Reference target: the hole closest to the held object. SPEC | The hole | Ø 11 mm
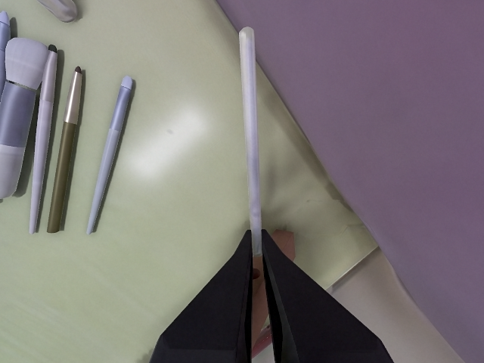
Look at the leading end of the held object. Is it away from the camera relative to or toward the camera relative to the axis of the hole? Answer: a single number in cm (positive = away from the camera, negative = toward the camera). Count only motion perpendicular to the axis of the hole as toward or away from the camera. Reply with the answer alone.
-0.06

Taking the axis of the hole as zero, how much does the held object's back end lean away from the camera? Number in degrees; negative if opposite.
-7

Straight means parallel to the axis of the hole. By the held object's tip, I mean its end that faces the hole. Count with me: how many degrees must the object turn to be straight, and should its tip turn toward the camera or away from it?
7 degrees, toward the camera.

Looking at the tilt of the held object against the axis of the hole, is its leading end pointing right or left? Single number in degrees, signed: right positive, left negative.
-3

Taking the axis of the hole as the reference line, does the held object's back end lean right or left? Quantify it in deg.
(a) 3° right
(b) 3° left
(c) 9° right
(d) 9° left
a

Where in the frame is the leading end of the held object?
(257, 254)

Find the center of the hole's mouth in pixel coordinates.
(253, 273)

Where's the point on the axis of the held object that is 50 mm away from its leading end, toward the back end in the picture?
(254, 188)

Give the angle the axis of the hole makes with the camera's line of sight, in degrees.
50°

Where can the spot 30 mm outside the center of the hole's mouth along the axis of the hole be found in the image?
(248, 236)

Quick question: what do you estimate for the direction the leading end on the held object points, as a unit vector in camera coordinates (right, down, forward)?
[0.07, 0.95, 0.29]

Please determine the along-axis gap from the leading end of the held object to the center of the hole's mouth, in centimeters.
1.54 cm

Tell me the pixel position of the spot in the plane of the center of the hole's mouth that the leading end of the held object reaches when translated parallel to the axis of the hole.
(259, 273)

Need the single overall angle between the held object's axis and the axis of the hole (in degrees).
8°
